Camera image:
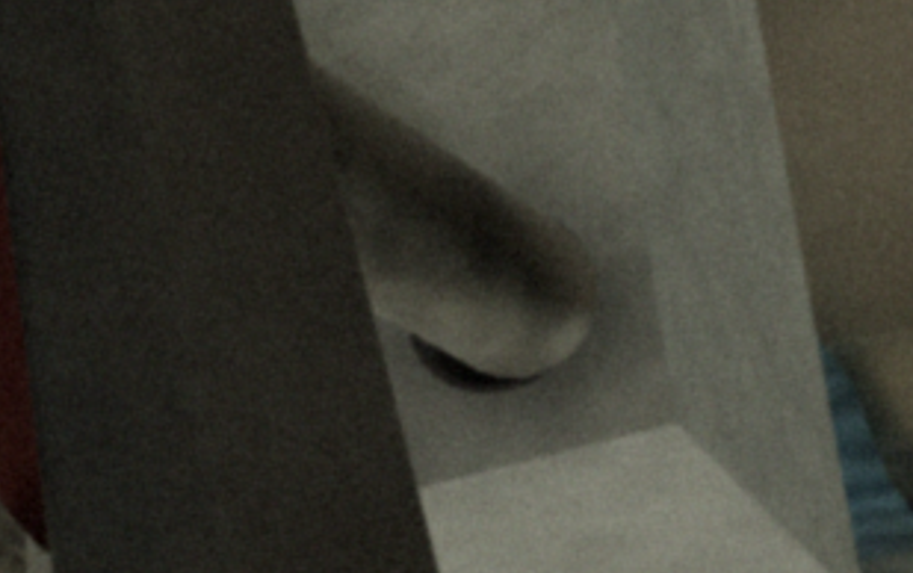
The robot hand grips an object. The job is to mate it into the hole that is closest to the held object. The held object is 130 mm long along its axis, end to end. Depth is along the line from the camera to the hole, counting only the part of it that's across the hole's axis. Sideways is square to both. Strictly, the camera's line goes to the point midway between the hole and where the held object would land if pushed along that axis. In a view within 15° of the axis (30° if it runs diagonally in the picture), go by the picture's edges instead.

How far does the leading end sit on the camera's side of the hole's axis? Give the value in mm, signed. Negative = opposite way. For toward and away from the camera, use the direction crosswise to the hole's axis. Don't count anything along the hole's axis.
5.1

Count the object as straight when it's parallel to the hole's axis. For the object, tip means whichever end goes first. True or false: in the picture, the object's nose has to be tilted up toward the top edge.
False
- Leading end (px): x=532, y=305
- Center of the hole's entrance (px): x=499, y=300
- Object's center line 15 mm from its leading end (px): x=412, y=234
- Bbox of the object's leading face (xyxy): [460, 228, 607, 383]
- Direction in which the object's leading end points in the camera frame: [0.56, 0.36, 0.75]
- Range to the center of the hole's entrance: 19.3 cm
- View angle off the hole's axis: 33°

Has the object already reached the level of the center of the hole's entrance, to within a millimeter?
No
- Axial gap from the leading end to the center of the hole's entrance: 4.9 mm
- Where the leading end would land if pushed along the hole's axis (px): x=563, y=335
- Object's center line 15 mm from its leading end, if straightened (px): x=429, y=205
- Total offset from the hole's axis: 5.2 mm
